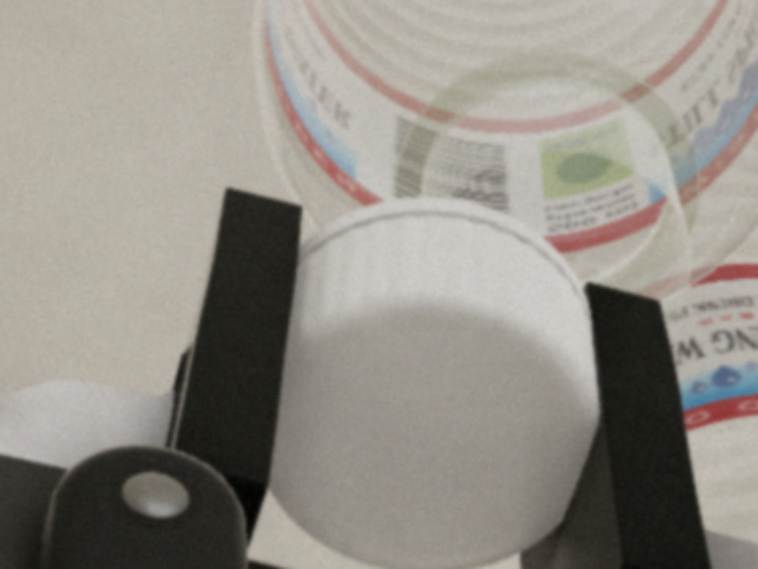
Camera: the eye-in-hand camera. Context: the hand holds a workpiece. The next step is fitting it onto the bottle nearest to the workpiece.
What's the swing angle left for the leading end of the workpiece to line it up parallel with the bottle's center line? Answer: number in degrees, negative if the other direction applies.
0
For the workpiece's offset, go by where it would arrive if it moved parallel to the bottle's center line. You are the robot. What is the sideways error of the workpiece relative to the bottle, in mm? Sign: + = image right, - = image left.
-11.4 mm
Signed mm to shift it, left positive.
-11.4 mm
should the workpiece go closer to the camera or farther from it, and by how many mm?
closer to the camera, 0.9 mm
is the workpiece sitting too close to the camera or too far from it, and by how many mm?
too far from the camera, 0.9 mm
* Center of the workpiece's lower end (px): [427, 341]
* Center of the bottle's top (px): [547, 198]
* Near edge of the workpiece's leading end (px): [418, 196]
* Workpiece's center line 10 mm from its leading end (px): [426, 409]
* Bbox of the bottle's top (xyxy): [394, 56, 700, 326]
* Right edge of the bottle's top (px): [701, 192]
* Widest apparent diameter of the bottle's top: 306 px
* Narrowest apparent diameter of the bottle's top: 267 px
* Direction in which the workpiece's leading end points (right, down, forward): [0.00, -0.51, 0.86]
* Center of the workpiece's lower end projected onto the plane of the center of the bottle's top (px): [430, 210]
